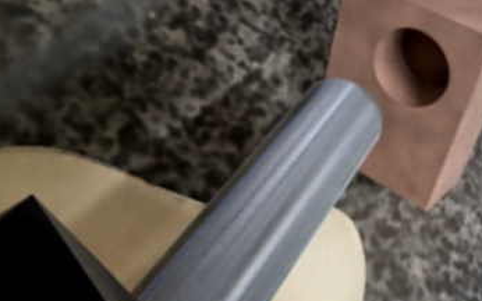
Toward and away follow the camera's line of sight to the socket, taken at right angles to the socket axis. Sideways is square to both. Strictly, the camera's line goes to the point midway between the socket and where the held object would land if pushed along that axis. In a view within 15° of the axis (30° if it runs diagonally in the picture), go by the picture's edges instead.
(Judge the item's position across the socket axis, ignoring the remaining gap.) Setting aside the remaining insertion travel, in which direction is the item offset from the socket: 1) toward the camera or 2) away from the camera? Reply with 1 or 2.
2

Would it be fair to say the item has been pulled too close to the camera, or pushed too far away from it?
pushed

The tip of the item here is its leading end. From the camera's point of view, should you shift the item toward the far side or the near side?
The near side

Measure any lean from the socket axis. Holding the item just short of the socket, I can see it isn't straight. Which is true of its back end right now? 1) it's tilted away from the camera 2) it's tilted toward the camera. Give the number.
2

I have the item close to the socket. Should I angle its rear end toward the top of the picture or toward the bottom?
Top

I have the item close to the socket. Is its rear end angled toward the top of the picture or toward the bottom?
Bottom

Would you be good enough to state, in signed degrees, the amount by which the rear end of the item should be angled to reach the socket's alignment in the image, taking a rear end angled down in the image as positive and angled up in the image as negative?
-11°
